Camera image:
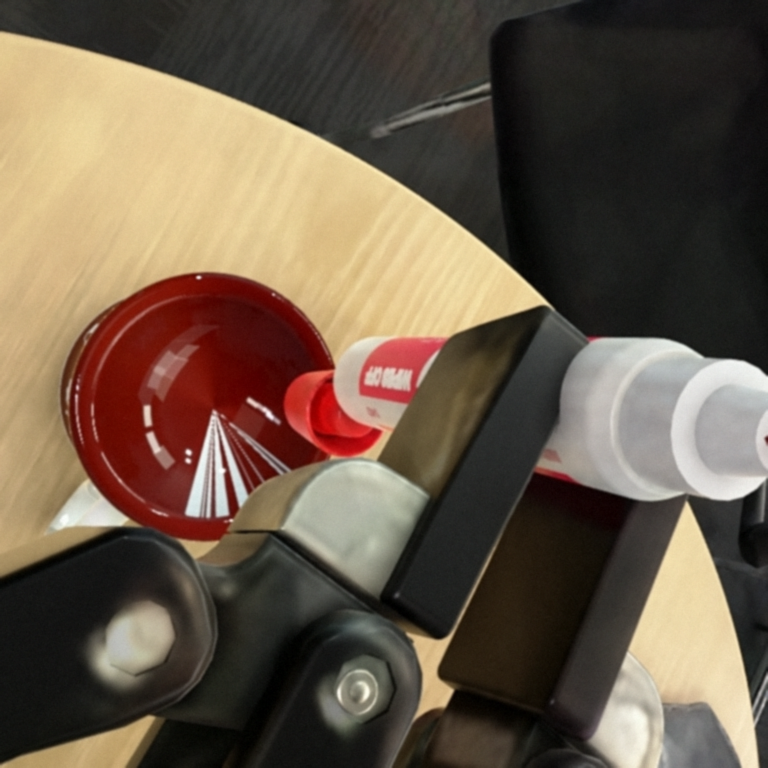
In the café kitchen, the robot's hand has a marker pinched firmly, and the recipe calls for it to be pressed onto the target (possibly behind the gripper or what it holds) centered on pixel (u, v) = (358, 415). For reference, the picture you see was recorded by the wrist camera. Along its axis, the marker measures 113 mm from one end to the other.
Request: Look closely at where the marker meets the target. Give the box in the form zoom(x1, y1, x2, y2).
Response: zoom(240, 270, 440, 470)
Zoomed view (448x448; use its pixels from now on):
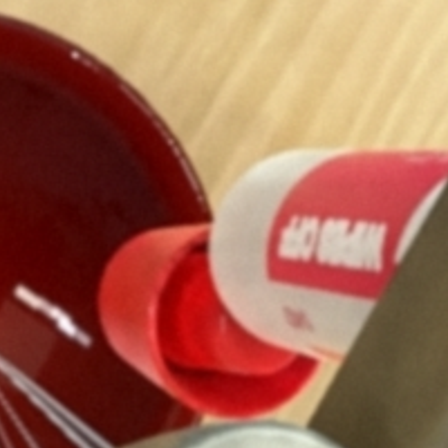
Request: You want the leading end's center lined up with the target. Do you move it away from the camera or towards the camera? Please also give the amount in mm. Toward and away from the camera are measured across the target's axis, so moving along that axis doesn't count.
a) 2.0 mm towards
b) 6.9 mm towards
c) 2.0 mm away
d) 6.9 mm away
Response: a
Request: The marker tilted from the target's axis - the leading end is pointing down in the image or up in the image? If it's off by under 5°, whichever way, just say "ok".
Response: ok
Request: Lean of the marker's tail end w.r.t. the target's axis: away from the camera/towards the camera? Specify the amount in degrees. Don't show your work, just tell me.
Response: 4.2° towards
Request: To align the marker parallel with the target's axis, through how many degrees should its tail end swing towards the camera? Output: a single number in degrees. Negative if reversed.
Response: -4.2
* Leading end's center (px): (301, 249)
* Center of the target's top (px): (264, 325)
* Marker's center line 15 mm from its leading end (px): (358, 257)
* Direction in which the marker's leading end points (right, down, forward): [-0.33, -0.05, 0.94]
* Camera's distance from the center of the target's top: 16.8 cm
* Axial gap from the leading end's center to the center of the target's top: 1.1 mm
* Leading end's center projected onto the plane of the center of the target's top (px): (296, 248)
